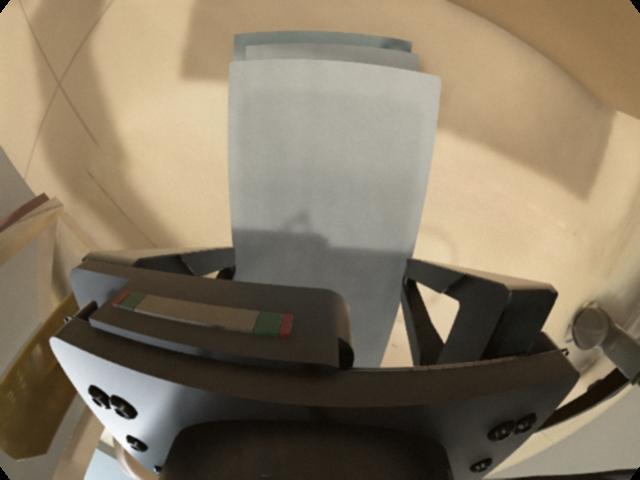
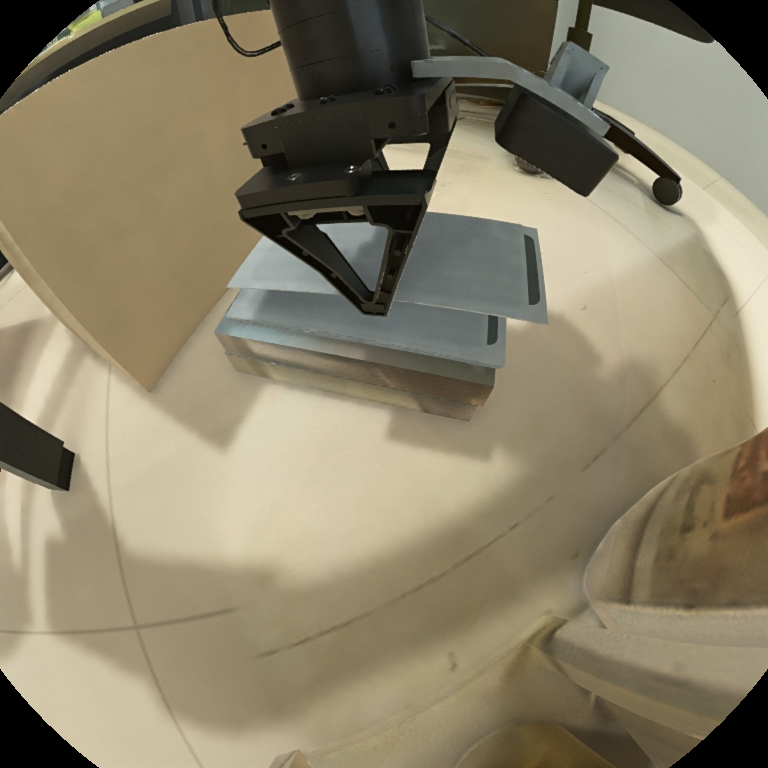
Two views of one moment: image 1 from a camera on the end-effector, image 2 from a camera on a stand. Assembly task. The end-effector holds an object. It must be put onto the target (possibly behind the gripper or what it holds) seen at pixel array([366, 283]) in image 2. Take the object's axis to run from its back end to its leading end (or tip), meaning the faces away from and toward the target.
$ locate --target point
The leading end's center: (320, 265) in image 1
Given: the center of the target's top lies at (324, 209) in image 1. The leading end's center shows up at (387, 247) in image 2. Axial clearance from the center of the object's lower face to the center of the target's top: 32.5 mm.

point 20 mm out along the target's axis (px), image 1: (323, 225)
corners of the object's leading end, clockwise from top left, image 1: (231, 62), (439, 76), (374, 380), (251, 370)
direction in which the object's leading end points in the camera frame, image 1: [0.05, -0.43, 0.90]
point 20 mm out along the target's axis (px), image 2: (364, 260)
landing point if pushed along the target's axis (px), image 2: (387, 287)
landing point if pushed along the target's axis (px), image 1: (322, 232)
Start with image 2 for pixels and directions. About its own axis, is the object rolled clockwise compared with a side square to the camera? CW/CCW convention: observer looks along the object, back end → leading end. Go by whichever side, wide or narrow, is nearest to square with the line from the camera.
yes
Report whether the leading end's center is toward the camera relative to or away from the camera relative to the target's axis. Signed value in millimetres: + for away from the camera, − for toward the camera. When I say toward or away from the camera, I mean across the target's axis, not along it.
-4.1
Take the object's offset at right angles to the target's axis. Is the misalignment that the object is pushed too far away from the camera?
No
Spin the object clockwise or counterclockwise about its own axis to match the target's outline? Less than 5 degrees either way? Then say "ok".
ok
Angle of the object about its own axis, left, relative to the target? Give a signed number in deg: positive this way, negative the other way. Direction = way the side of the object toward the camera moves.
1.2
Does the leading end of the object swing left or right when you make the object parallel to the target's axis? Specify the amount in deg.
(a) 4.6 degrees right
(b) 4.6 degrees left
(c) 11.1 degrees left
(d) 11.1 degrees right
b
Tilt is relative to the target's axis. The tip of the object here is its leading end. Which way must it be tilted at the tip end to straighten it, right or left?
left
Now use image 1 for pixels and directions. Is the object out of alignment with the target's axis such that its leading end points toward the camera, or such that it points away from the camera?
away
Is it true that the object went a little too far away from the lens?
Yes
